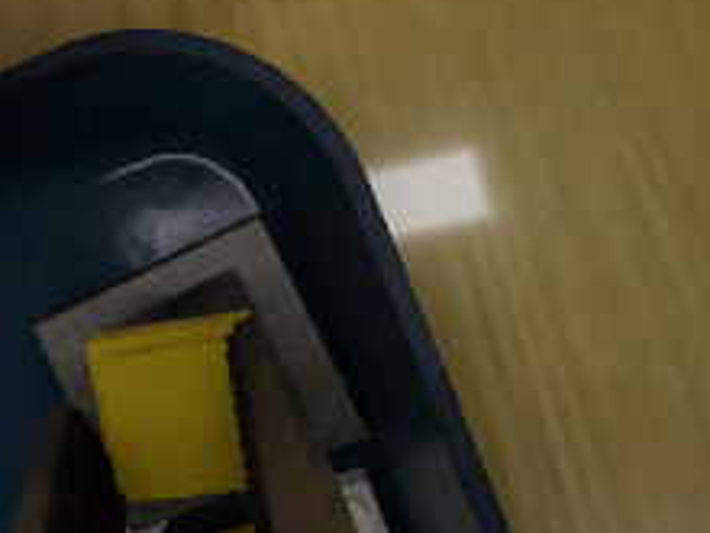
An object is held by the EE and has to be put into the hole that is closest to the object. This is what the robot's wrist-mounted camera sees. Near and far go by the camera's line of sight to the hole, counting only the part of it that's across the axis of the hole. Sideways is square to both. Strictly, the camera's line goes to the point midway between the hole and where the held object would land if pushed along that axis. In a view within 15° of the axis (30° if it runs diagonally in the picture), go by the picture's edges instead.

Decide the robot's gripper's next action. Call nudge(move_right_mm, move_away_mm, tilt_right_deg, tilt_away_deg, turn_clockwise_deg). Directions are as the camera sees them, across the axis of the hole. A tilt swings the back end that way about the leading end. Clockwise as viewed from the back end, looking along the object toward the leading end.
nudge(0.2, 1.7, 0, -1, -16)
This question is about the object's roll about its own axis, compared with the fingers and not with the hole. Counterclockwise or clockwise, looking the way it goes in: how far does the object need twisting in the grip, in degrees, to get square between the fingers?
counterclockwise, 16.7 degrees
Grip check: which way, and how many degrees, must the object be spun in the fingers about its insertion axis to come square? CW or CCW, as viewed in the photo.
CCW 16.7°
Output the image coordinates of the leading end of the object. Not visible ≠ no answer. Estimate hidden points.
[186, 398]
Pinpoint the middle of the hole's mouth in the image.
[200, 367]
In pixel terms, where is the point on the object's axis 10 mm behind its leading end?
[178, 414]
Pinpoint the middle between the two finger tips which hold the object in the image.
[174, 411]
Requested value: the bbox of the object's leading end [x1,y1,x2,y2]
[97, 309, 278, 483]
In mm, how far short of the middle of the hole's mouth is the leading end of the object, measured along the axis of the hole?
Unclear from this far: roughly 20 to 39 mm. A closer look would help.
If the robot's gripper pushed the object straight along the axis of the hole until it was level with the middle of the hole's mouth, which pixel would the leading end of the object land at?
[202, 360]
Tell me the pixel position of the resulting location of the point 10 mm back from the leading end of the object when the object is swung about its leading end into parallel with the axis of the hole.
[179, 413]
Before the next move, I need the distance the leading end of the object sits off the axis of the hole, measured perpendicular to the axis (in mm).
2
